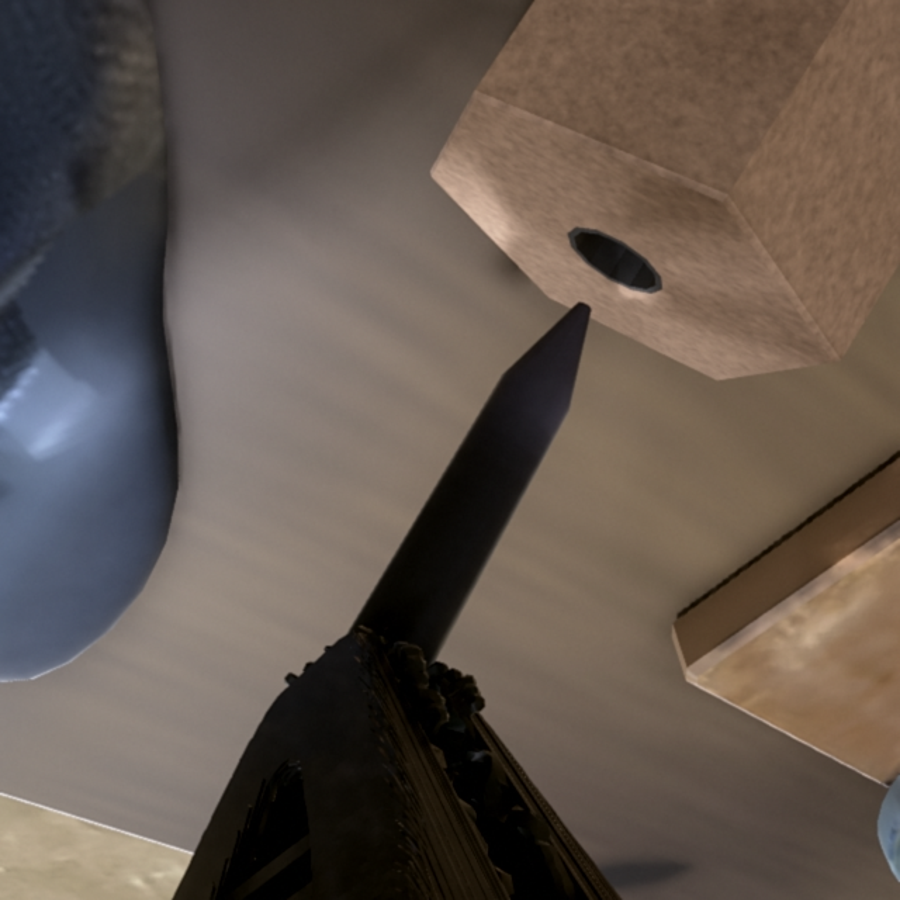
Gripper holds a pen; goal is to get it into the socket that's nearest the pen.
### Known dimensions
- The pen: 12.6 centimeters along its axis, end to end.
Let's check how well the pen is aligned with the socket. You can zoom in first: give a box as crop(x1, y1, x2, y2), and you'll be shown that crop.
crop(360, 180, 780, 600)
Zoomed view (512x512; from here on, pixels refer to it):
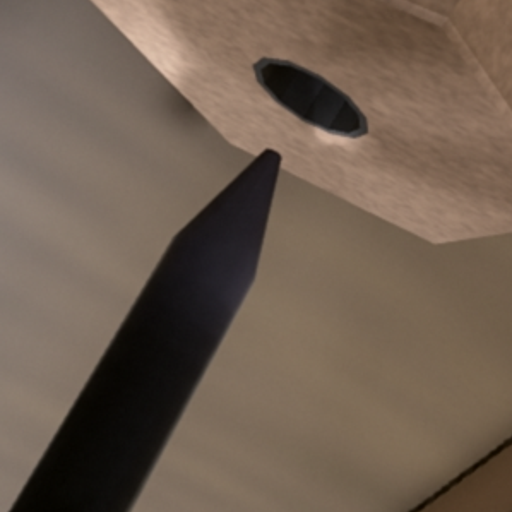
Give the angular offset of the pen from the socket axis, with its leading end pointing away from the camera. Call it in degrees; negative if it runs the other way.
8
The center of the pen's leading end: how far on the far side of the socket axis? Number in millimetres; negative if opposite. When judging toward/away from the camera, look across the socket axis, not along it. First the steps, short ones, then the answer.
Leading end at (273, 154), socket at (309, 98)
Gap along the axis ≈ 5.8 mm
Pushed straight in, it lands at (303, 105)
Its miss has a component of 9.2 px away from the camera
Scale that way ≈ 3.6 px/mm
Offset = 9.2 / 3.6 = 2.6 mm
So: 2.6
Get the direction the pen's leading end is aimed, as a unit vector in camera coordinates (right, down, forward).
[0.49, -0.84, 0.23]
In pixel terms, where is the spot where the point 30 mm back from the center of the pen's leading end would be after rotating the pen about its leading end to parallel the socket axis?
(111, 409)
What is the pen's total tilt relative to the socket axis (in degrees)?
8°
